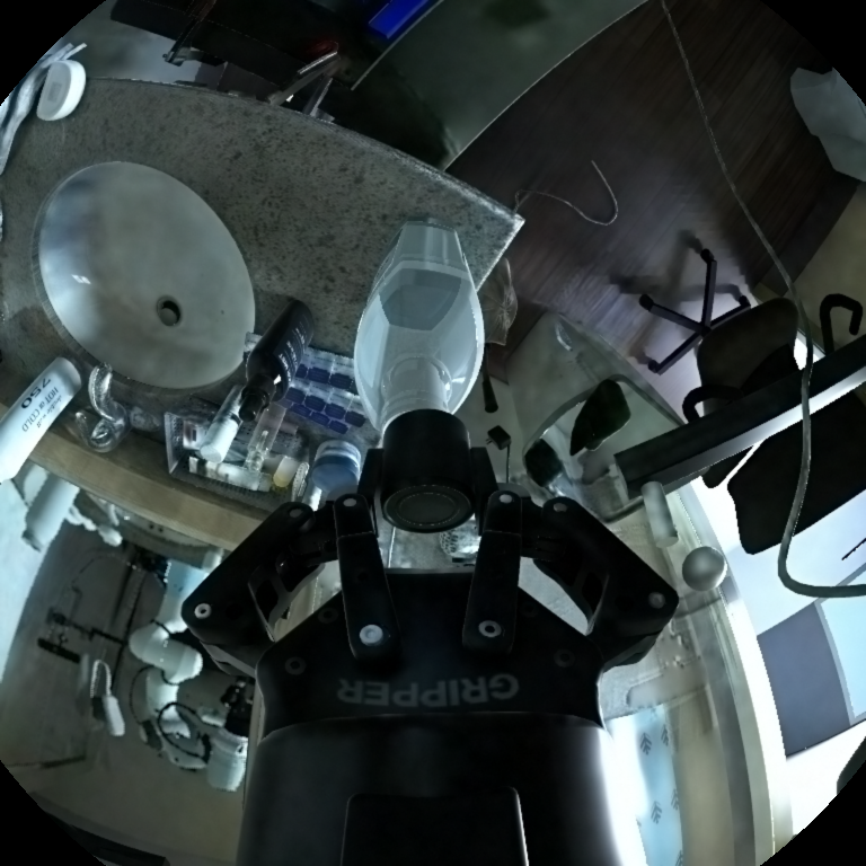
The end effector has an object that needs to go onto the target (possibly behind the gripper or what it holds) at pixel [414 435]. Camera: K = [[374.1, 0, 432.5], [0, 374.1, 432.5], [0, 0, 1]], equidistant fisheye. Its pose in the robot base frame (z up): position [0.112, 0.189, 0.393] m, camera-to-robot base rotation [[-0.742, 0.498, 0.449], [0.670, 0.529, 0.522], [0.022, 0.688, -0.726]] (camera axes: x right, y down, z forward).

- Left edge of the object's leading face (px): [383, 440]
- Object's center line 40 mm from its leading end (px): [427, 509]
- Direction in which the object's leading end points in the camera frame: [-0.02, -0.71, 0.71]
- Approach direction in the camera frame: [-0.02, -0.69, 0.73]
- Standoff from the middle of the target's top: 4.9 mm
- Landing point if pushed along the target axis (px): [426, 433]
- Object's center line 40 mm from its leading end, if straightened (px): [427, 508]
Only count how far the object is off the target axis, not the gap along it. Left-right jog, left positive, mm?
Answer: 5.5 mm
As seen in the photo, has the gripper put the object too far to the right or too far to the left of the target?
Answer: It has put it too far to the right.
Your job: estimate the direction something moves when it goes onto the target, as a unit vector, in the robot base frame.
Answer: [0.00, 0.00, -1.00]
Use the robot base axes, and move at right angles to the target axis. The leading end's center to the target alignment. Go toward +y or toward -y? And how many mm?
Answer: -y, 2.6 mm
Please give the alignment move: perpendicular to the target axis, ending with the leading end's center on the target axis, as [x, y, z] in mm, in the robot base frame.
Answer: [5.2, -2.6, 0.0]
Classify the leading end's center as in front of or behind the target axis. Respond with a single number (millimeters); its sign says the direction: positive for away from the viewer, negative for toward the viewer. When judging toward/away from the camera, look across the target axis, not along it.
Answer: -1.7
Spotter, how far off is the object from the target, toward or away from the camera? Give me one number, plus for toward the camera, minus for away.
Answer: +1.7 mm
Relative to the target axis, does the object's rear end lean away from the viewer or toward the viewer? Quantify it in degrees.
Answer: Away, 2°
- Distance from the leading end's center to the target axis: 5.8 mm
